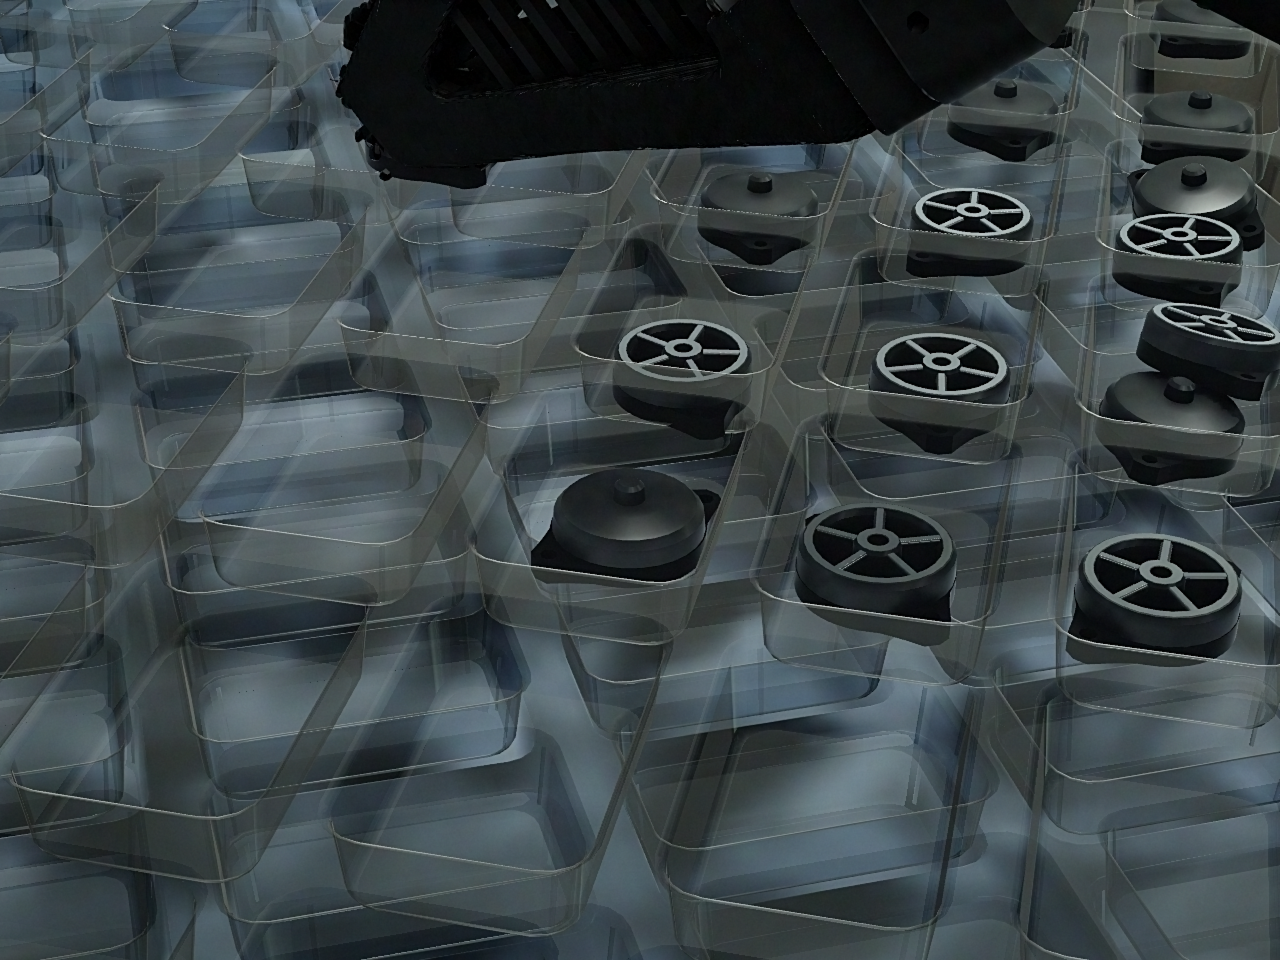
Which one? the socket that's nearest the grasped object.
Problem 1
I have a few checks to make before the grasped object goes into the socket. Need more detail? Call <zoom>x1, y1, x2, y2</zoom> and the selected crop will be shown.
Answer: <zoom>150, 0, 710, 560</zoom>
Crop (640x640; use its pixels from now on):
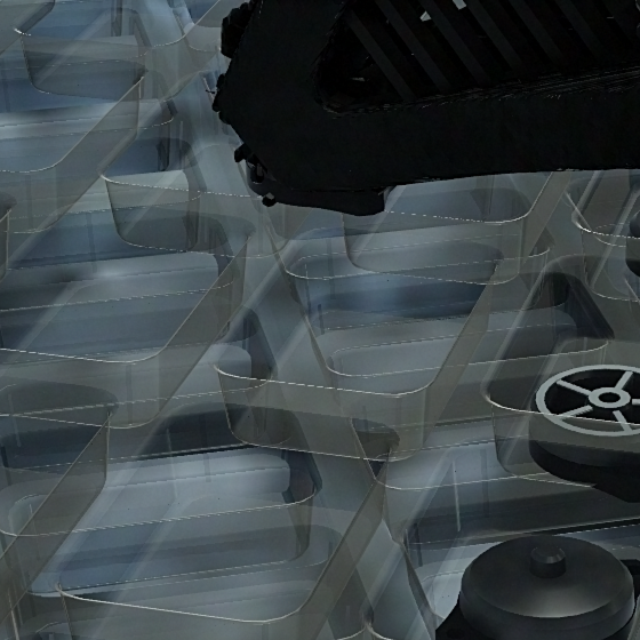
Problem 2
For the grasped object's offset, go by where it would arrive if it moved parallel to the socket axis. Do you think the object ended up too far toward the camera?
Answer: No
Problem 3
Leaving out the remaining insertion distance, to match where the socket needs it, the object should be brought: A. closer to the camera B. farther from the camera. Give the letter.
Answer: A
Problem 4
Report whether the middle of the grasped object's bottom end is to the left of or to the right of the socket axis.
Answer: left
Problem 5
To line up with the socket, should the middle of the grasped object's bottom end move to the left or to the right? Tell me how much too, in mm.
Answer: right, 4.1 mm
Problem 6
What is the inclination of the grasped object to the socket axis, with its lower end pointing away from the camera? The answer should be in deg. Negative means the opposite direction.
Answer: 0
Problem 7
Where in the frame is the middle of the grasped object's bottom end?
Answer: (324, 176)
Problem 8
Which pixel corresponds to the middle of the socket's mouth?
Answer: (361, 306)
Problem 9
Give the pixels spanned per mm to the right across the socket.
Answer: 8.2
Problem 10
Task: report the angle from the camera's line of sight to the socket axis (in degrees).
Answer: 64 degrees
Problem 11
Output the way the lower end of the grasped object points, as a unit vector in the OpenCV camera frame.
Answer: [-0.01, 0.86, 0.51]
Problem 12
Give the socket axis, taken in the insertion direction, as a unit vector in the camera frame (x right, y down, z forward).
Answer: [-0.01, 0.86, 0.52]
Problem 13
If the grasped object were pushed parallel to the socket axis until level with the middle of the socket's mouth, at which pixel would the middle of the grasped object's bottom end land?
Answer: (327, 274)
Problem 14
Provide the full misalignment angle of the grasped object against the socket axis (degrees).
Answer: 0 degrees
